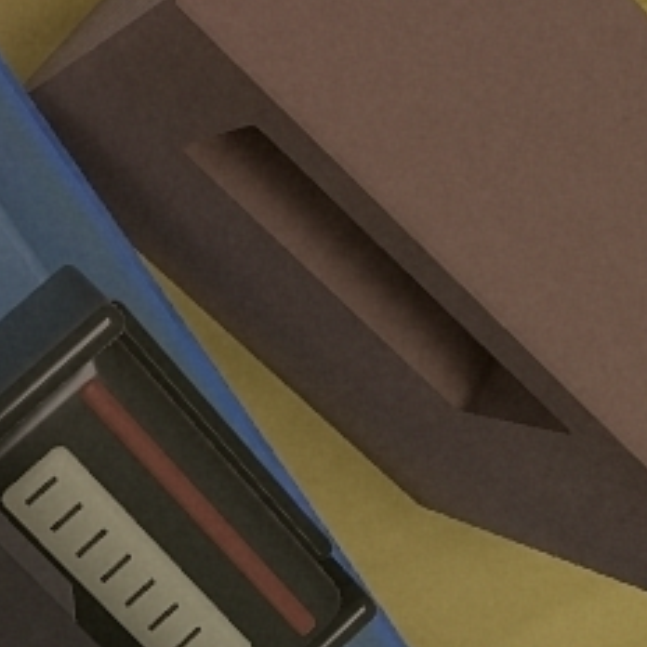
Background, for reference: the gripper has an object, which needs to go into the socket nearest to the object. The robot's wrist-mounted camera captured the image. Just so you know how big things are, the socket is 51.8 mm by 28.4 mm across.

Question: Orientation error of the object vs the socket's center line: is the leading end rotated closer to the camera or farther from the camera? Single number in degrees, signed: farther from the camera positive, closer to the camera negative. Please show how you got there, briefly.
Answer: If it were straight, the object would be seen about 83° from end-on
It's seen about 89° from end-on
Its rear end leans 89 - 83 = 6° farther from the camera, so its leading end points closer to the camera
Final answer: -6

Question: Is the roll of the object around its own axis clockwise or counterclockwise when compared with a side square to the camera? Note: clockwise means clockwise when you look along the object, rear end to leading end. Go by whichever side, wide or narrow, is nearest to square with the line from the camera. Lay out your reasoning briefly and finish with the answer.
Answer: Across its leading end, its midline runs from (97, 274) to (349, 562)
Square to the camera, that would run from (92, 271) to (370, 583)
So it's rolled about 24° clockwise
Final answer: Clockwise

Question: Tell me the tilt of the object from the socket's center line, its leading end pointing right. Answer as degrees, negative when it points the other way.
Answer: 9

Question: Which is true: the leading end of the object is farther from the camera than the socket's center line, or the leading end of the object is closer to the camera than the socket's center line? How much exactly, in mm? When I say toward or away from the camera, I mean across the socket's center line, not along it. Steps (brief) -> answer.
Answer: Leading end at (230, 426), socket at (369, 285)
Gap along the axis ≈ 23.4 mm
Pushed straight in, it lands at (353, 274)
Its miss has a component of 1.1 px farther from the camera
Scale that way ≈ 2.18 px/mm
Offset = 1.1 / 2.18 = 0.5 mm
Final answer: 0.5 mm farther

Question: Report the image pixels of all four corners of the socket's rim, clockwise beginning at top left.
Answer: (178, 146), (254, 123), (575, 435), (457, 410)

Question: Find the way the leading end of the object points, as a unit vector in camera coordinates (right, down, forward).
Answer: [0.74, -0.66, 0.12]

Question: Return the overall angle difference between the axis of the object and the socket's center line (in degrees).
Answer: 11
